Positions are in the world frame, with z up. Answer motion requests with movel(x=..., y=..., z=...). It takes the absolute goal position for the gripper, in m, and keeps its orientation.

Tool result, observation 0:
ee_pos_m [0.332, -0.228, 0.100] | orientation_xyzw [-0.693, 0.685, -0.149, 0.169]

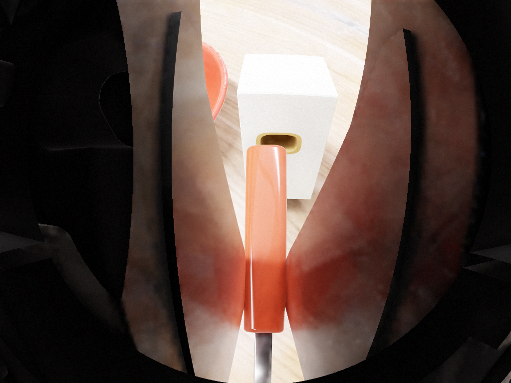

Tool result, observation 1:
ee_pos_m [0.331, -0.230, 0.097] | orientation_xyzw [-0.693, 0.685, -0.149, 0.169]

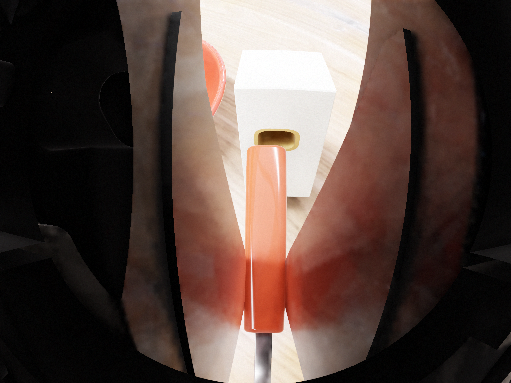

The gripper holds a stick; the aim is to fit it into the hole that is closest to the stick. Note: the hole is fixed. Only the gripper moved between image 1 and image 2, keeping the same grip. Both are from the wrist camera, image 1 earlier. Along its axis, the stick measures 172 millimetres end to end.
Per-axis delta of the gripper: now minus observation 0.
[-0.001, -0.002, -0.003]
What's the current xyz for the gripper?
[0.331, -0.230, 0.097]
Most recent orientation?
[-0.693, 0.685, -0.149, 0.169]
